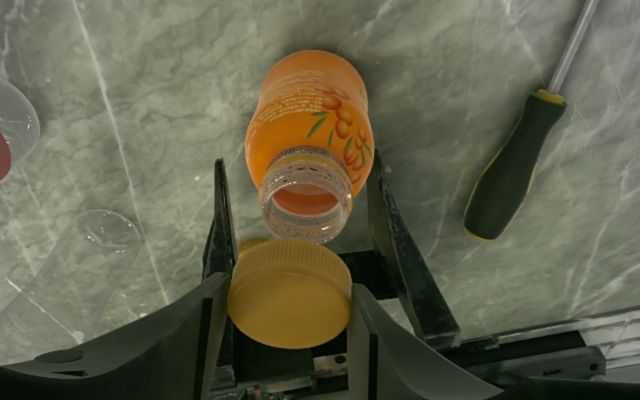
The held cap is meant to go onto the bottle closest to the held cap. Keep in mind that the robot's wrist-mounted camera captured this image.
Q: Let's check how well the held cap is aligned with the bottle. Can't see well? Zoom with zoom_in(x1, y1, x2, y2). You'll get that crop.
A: zoom_in(160, 150, 380, 370)
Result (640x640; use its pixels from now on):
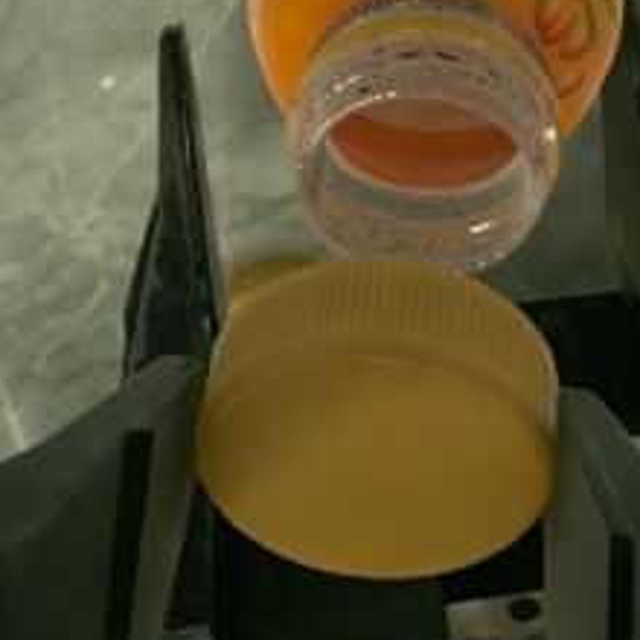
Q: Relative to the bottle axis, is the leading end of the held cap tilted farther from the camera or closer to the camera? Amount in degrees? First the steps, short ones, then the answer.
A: Leading end at [384, 386]
10 mm back along its center line: [376, 453]
If it were straight, that would be at [378, 454]
The difference has a component of 0.6 px closer to the camera
At about 5.87 px/mm, that's 0.6 / 5.87 = 0.1 mm
Its back end leans asin(0.1 / 10) = 1° that way, so its leading end points farther from the camera
Answer: farther, 1 deg
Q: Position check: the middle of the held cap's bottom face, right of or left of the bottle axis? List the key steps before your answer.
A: Leading end at [384, 386], bottle at [420, 191]
Gap along the axis ≈ 34.5 mm
Pushed straight on, it lands at [403, 200]
Its miss has a component of 16.4 px left
Scale that way ≈ 7.19 px/mm
Offset = 16.4 / 7.19 = 2.3 mm
Answer: left
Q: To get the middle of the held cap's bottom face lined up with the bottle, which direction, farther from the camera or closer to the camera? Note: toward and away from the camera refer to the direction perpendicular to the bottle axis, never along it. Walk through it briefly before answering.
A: Leading end at [384, 386], bottle at [420, 191]
Gap along the axis ≈ 34.5 mm
Pushed straight on, it lands at [403, 200]
Its miss has a component of 10.0 px farther from the camera
Scale that way ≈ 5.57 px/mm
Offset = 10.0 / 5.57 = 1.8 mm
Answer: closer
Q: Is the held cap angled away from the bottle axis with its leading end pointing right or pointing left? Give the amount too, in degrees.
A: right, 1 deg
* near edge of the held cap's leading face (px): [395, 257]
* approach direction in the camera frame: [0.02, -0.60, 0.80]
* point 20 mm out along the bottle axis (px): [412, 291]
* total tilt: 1 deg
